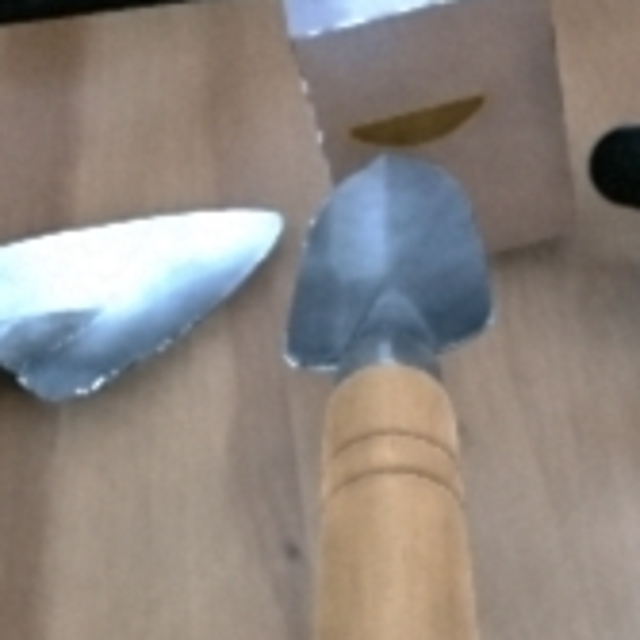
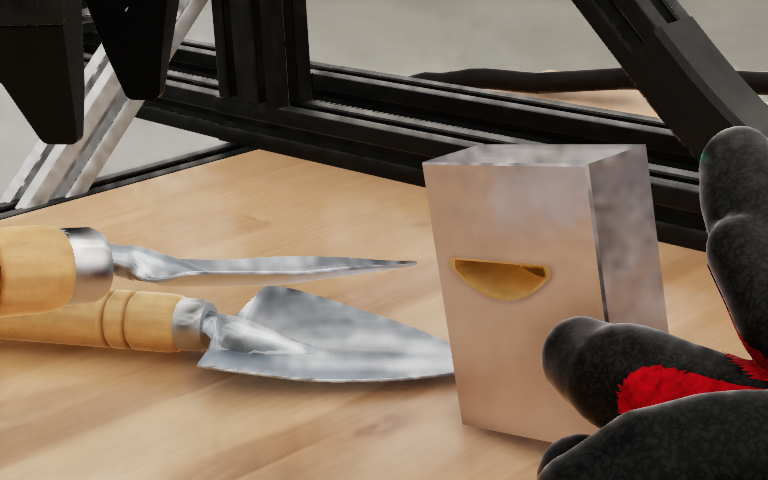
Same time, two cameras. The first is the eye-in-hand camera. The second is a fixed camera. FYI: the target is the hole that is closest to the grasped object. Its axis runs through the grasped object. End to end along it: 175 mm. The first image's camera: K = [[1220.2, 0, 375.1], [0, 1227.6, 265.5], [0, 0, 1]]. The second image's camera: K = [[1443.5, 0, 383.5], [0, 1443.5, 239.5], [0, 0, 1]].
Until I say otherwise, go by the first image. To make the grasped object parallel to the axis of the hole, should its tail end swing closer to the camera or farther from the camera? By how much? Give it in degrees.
11.3° farther

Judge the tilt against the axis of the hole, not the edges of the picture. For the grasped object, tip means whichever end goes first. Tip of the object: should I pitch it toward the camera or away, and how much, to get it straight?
Toward, 11.3°

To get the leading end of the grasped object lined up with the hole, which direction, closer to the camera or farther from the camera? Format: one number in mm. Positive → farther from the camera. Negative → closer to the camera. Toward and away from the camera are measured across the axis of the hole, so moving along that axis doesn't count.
8.9

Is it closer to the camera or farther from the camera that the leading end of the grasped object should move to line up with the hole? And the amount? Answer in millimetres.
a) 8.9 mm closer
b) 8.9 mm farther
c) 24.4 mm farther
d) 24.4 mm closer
b

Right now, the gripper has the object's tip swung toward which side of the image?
Right
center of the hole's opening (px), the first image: (419, 127)
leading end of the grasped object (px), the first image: (386, 154)
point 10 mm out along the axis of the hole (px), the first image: (427, 155)
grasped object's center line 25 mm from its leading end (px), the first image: (388, 216)
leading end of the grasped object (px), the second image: (415, 262)
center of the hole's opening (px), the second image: (500, 280)
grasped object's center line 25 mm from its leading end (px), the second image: (323, 270)
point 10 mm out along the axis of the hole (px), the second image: (470, 292)
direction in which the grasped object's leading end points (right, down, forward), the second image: [0.80, -0.05, 0.59]
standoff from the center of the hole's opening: 17.9 mm
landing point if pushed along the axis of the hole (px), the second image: (470, 242)
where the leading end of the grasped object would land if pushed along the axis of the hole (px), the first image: (374, 102)

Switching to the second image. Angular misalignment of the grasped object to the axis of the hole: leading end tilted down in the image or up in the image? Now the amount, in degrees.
12.2° down
